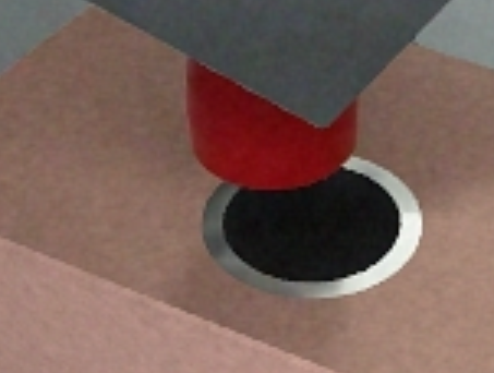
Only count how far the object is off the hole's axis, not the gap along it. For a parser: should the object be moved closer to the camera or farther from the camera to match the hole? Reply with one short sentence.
It should be moved closer to the camera.

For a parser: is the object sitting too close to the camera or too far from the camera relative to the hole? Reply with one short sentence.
It is too far from the camera.

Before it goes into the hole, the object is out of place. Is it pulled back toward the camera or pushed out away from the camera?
Pushed out

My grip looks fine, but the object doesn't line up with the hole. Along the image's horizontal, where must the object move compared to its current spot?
To the right of it.

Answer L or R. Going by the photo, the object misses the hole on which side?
L
